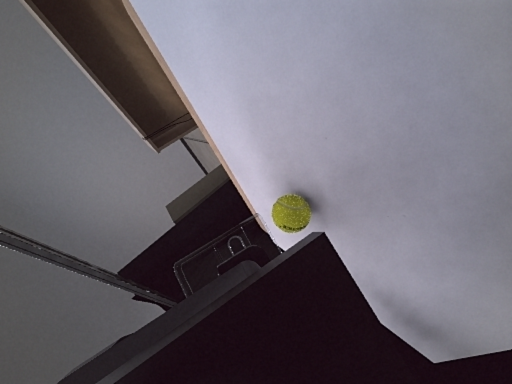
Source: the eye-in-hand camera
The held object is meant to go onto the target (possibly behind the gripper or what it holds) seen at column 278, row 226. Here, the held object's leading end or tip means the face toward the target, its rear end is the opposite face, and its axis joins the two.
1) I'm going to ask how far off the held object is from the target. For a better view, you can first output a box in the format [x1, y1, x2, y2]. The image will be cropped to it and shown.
[210, 190, 380, 360]
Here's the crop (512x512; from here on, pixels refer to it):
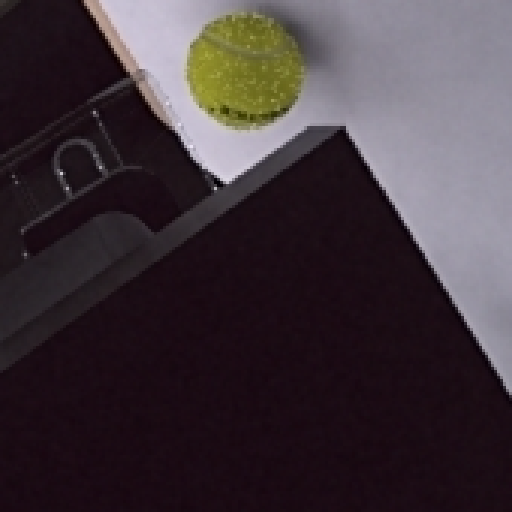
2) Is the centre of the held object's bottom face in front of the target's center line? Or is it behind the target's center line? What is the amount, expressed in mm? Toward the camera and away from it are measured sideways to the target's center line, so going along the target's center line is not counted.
Hard to tell from this view: probably between 21 mm in front and 4 mm behind. I'd look again from closer, or from another side.
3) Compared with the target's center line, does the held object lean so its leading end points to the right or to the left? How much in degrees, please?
right, 15 deg
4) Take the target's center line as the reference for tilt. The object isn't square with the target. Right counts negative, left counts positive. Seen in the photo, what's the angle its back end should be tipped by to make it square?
-15°
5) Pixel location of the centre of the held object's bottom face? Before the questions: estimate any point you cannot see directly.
(149, 174)
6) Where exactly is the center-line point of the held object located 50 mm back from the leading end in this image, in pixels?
(62, 230)
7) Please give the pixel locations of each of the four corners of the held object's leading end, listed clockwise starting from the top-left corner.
(88, 100), (148, 64), (351, 420), (149, 212)
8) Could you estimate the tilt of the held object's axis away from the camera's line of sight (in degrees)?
84 deg
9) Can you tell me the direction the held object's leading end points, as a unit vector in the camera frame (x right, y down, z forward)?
[0.85, -0.46, 0.26]
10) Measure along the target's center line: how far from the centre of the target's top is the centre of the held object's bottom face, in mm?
47 mm
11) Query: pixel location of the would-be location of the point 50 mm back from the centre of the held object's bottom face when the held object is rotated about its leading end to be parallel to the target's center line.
(78, 253)
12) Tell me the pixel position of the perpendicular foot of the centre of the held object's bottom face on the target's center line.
(148, 175)
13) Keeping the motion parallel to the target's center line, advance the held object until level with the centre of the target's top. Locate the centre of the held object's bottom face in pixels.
(208, 108)
